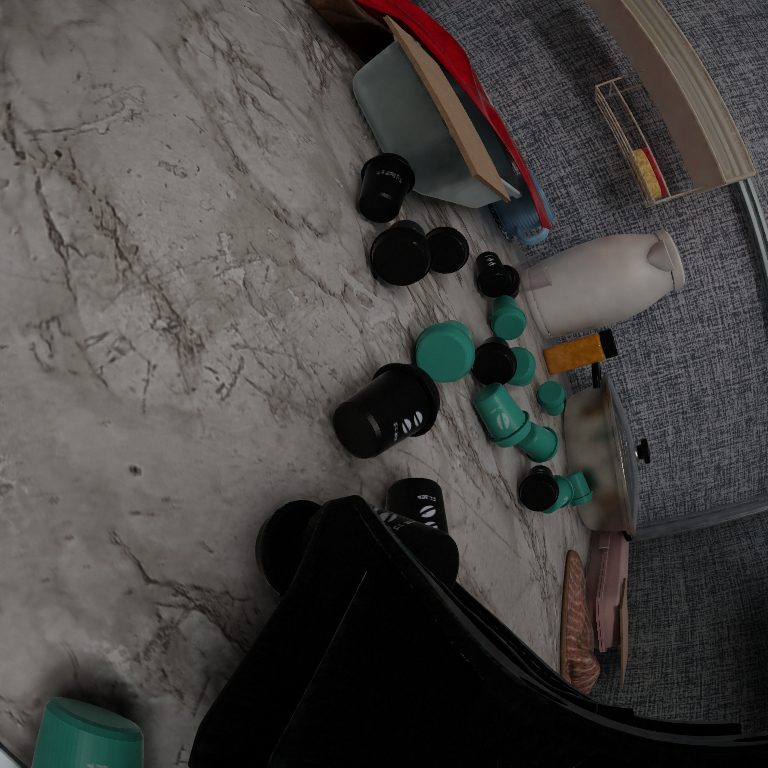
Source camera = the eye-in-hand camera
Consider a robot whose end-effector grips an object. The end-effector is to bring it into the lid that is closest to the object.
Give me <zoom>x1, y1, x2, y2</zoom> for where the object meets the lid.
<zoom>220, 410, 530, 720</zoom>
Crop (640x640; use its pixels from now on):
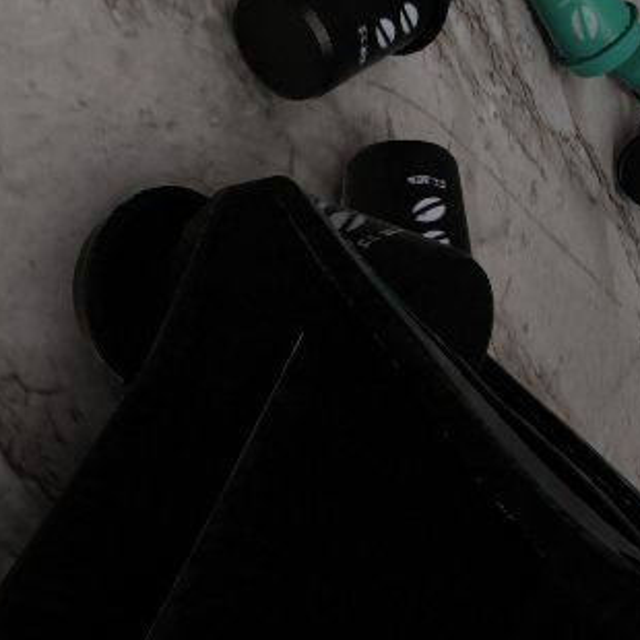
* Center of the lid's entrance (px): [179, 293]
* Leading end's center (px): [241, 270]
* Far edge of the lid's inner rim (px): [248, 295]
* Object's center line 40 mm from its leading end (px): [440, 342]
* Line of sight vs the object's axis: 43 degrees
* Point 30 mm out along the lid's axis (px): [319, 299]
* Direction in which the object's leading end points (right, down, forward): [-0.72, 0.03, 0.69]
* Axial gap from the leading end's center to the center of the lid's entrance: 9.7 mm
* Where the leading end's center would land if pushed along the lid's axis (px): [201, 269]
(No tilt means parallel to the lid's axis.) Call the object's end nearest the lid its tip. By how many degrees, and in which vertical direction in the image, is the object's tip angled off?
14° up
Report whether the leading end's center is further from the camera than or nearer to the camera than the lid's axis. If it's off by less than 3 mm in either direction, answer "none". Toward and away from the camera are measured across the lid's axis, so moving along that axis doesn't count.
Further
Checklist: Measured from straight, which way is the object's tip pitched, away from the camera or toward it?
The tip is pitched 4° away from the camera.
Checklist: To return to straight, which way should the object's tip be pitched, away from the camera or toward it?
The tip should be pitched 4° toward the camera.
